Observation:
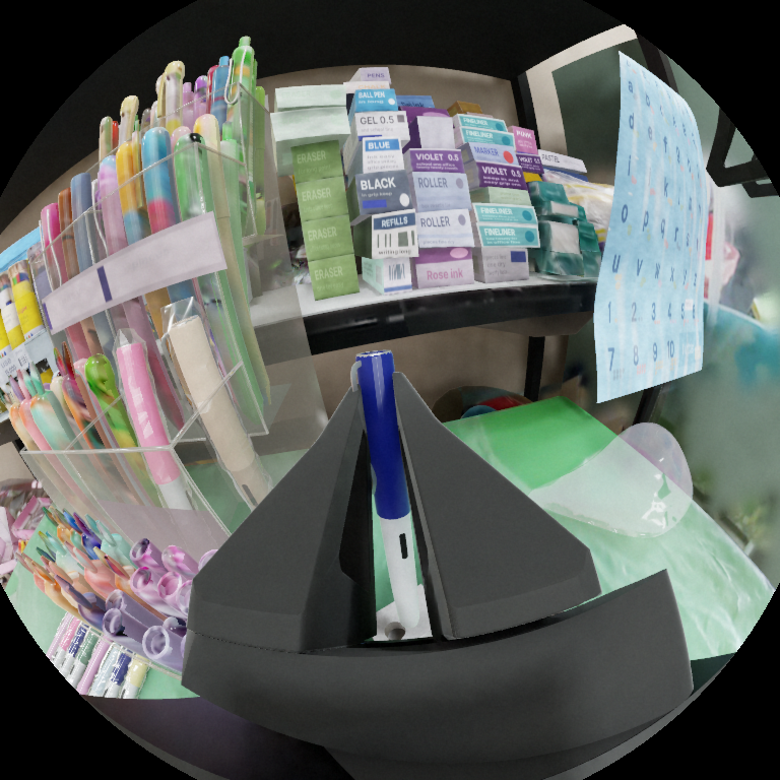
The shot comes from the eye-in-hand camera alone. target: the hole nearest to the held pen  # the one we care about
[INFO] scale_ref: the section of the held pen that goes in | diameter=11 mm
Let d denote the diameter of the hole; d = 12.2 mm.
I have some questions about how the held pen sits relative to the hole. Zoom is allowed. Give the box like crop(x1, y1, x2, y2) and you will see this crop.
crop(350, 570, 460, 680)
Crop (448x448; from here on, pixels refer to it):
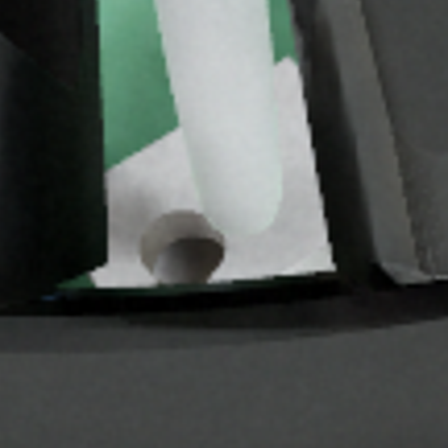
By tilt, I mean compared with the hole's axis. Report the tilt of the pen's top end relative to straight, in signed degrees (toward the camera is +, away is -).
-15°
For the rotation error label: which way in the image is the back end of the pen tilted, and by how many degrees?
Right, 5°
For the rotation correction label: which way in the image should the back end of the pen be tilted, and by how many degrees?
Left, 5°
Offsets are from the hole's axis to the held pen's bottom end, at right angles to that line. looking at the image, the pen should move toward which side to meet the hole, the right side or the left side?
the left side
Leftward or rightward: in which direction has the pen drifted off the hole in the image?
Rightward
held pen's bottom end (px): (242, 214)
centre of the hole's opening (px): (182, 247)
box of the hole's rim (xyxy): [139, 210, 225, 285]
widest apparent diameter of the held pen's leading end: 72 px
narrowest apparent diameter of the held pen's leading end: 54 px
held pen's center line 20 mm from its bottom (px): (230, 132)
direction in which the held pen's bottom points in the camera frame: [0.11, 0.97, 0.22]
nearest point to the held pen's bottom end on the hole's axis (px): (168, 217)
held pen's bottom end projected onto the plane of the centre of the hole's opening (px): (250, 243)
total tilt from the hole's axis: 16°
